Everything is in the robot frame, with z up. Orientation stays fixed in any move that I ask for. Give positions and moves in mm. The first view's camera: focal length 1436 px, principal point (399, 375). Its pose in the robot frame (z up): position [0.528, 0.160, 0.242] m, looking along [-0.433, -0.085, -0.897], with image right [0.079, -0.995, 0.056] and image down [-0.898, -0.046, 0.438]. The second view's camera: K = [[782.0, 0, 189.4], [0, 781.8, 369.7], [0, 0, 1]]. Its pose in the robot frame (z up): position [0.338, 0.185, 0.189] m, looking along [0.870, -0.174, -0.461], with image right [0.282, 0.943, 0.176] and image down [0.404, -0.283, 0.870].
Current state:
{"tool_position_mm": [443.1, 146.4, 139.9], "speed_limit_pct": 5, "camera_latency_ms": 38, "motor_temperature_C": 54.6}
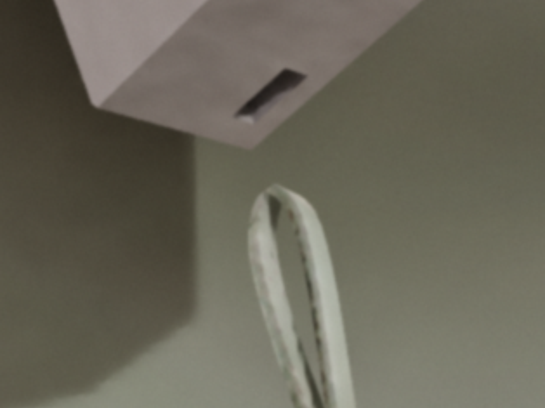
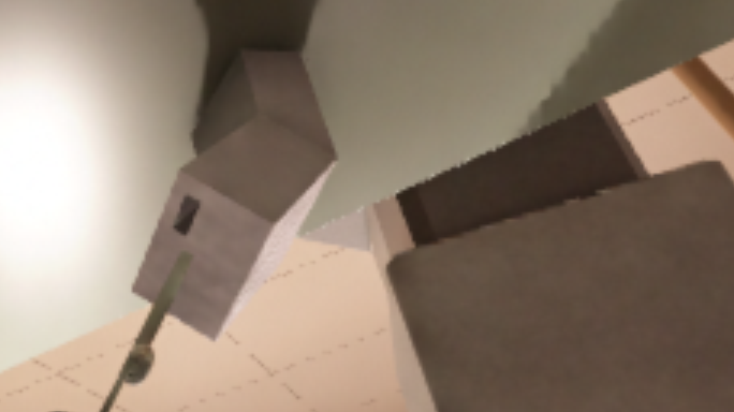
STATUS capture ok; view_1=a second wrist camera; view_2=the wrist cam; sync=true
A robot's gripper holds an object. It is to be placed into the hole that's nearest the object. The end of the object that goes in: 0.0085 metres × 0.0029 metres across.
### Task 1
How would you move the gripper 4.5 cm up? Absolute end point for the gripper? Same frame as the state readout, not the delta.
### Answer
[443.1, 146.4, 184.9]

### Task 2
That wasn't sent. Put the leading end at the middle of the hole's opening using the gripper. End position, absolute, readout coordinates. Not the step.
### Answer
[449.7, 147.6, 123.4]
